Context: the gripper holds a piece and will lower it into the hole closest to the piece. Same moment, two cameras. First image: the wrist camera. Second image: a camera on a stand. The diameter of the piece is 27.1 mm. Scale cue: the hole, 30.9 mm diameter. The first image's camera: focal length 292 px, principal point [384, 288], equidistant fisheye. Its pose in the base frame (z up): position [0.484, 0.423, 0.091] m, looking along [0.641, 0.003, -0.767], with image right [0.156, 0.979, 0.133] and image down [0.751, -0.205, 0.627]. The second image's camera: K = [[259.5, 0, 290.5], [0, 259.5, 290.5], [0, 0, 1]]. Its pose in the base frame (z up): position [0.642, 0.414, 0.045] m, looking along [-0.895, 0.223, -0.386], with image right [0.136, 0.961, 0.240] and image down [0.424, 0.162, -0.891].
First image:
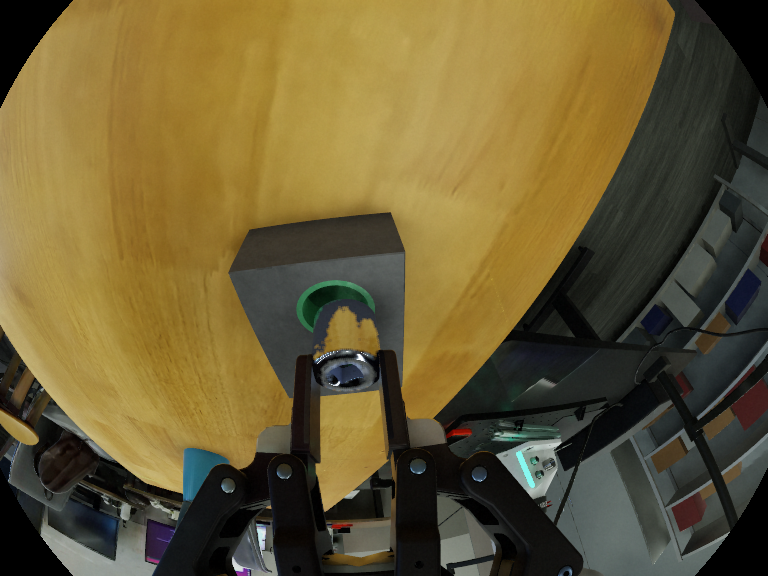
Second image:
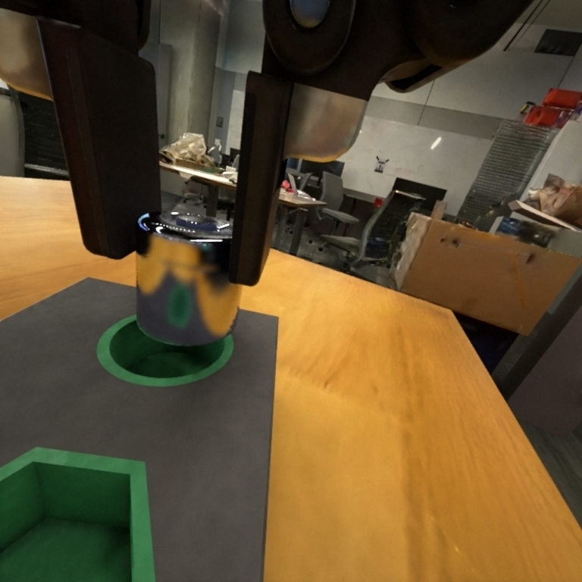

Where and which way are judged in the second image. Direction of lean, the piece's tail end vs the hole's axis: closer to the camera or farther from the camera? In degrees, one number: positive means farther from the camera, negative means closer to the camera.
+0.7
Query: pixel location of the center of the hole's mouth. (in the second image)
[172, 340]
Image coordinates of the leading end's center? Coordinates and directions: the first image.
[345, 321]
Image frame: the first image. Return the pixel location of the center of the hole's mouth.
[335, 311]
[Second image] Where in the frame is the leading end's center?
[190, 318]
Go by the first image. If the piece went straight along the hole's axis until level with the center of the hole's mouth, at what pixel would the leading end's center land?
[344, 309]
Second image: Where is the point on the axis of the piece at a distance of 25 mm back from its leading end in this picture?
[197, 234]
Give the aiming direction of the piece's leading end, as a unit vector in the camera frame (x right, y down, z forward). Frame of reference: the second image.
[-0.22, 0.90, 0.38]
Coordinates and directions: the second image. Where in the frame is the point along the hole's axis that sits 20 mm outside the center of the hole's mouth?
[176, 279]
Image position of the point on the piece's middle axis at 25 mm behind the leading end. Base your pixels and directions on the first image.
[346, 368]
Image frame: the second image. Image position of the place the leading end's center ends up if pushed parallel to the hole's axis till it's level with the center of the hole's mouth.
[187, 341]
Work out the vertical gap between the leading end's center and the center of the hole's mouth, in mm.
8 mm
